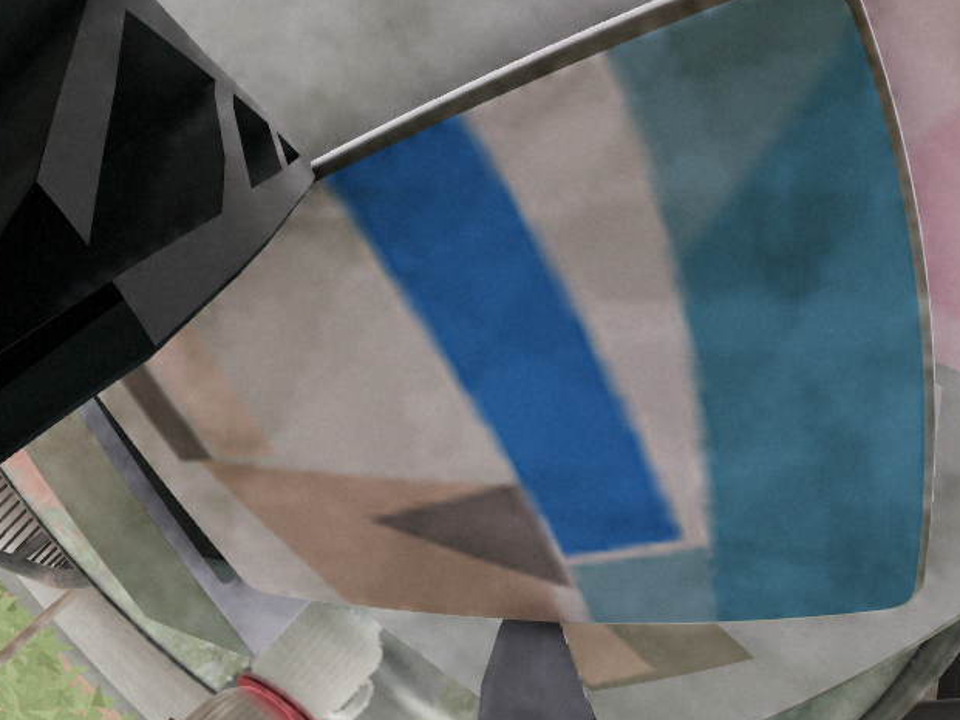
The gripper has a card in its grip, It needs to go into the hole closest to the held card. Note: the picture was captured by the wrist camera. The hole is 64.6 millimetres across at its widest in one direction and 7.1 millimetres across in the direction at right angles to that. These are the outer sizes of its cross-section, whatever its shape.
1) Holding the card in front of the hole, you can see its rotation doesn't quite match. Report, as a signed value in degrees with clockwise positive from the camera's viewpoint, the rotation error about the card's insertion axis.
-5.5 degrees

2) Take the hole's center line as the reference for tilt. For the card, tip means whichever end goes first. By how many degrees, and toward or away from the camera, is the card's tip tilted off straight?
5.9 degrees, toward the camera.

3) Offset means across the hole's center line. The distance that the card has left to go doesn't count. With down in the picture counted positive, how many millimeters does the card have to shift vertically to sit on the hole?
-3 mm
